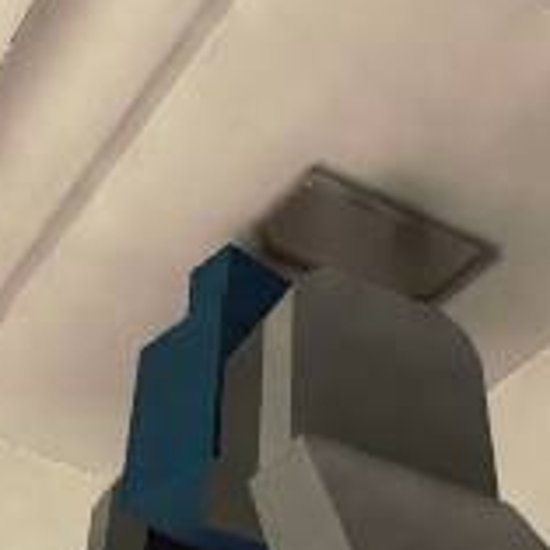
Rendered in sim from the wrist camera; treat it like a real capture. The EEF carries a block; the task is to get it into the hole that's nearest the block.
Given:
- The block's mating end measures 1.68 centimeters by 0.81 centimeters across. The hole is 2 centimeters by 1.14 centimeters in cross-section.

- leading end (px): [266, 301]
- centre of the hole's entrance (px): [369, 249]
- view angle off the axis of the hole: 47.1°
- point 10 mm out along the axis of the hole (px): [371, 328]
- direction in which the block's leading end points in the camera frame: [0.09, -0.74, 0.67]
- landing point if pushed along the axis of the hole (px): [267, 274]
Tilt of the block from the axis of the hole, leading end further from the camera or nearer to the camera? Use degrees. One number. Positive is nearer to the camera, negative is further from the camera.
0.0
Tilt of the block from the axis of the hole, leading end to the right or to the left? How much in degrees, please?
0.4° right
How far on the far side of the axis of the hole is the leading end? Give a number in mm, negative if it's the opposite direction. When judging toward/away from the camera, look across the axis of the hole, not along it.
4
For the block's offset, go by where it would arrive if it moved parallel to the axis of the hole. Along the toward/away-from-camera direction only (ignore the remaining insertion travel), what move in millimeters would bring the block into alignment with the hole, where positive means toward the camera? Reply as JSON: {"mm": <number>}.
{"mm": 4}
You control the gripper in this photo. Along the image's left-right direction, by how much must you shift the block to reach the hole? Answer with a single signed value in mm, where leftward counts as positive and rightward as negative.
-10 mm
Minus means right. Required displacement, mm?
-10 mm
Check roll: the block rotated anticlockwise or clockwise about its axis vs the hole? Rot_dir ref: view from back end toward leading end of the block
clockwise
